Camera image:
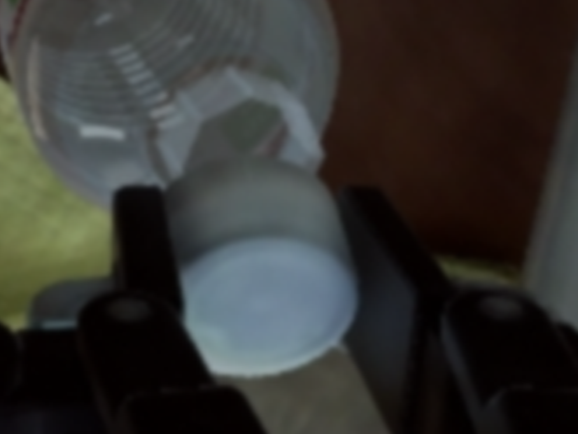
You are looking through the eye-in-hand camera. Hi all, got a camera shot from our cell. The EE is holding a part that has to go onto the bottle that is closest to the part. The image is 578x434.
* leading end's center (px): (239, 231)
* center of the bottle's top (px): (250, 162)
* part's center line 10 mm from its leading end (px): (250, 276)
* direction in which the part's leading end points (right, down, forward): [-0.02, -0.56, 0.83]
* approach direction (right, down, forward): [-0.13, -0.31, 0.94]
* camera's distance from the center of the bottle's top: 18.0 cm
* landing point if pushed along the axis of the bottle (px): (225, 208)
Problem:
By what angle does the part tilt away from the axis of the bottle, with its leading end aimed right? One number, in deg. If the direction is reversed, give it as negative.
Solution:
+6.5
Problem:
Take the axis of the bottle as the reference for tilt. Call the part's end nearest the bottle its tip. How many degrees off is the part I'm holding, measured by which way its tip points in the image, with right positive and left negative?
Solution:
6.5°
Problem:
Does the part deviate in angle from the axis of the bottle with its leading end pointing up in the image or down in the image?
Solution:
up
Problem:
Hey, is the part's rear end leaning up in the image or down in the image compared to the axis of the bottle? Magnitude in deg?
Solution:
15.6 degrees down
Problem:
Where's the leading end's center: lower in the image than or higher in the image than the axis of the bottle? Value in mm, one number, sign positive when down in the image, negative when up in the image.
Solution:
+8
